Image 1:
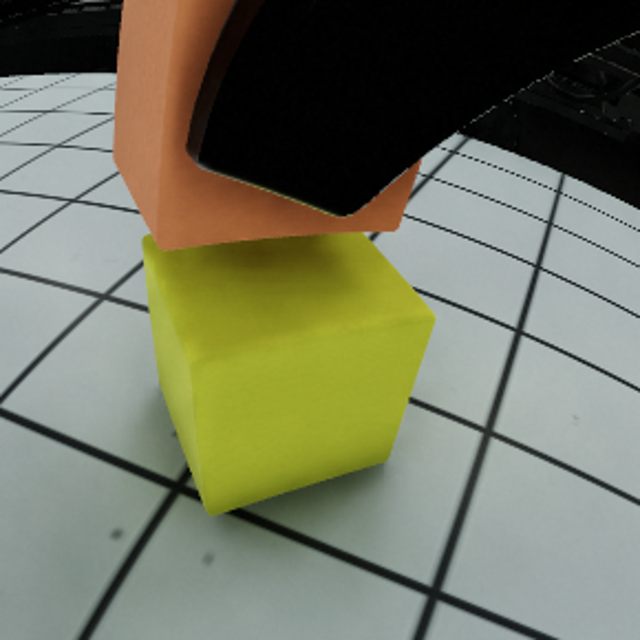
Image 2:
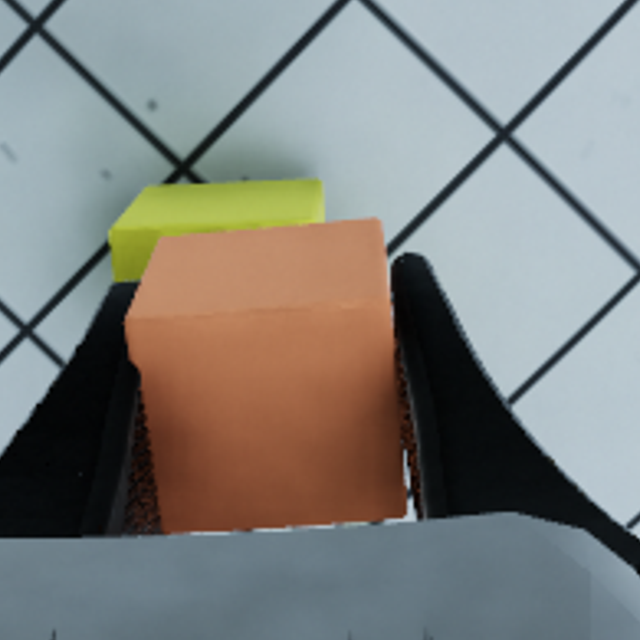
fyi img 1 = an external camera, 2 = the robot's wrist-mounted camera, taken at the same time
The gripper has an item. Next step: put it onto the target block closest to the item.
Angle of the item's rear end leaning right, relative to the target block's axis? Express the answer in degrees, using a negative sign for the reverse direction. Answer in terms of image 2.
3
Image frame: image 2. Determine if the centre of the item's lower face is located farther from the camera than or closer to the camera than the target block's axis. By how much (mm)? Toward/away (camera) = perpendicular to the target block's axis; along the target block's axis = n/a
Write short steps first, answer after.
Image 2: leading end at (280, 325), target block at (217, 325)
Image 1: leading end at (244, 188), target block at (279, 264)
Let g be the gap along the axis, d the offset away from image 2's camera, and s the offset to the right in image 2
s ≈ 9.6 mm
In image 2 it looks -3.3 mm out along the axis: 0.34 g + 0.94 d - 0.07 s = -3.3
In image 1 it looks 11.5 mm out along the axis: 0.84 g + 0.03 d + 0.54 s = 11.5
Solving: g = 7.7 mm, d = -5.6 mm
Final answer: 5.6 mm closer
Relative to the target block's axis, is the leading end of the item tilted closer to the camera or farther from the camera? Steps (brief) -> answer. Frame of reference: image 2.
Leading end at (280, 325)
30 mm back along its center line: (270, 414)
If it were straight, that would be at (264, 396)
The difference has a component of 16.0 px farther from the camera
At about 6.86 px/mm, that's 16.0 / 6.86 = 2.3 mm
Its rear end leans asin(2.3 / 30) = 4° that way, so its leading end points closer to the camera
Final answer: closer
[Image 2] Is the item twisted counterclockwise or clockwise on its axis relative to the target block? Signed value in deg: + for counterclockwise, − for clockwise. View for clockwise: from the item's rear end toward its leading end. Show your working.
Across its leading end, its midline runs from (171, 334) to (390, 315)
Matched to the target block, that would run from (171, 329) to (390, 320)
So it's rolled about 3° counterclockwise
Final answer: 3
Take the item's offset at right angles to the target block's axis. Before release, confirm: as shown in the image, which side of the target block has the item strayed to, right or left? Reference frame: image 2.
Right
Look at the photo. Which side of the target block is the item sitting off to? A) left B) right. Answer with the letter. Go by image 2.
B
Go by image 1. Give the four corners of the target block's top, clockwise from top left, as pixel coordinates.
(139, 232), (339, 203), (442, 316), (190, 367)
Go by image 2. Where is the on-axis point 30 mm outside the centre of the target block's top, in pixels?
(192, 392)
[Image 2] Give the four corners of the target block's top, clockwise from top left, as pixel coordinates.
(106, 227), (316, 219), (327, 419), (125, 423)
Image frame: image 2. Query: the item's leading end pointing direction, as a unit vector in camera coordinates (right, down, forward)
[0.07, -0.17, 0.98]
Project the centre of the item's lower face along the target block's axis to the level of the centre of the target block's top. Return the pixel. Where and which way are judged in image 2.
(283, 310)
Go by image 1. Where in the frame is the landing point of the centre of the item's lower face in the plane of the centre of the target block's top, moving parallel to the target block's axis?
(242, 232)
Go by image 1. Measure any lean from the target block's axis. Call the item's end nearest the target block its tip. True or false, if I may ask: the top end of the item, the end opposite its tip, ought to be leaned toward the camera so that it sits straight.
True
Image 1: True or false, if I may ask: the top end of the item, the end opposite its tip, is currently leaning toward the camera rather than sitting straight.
False
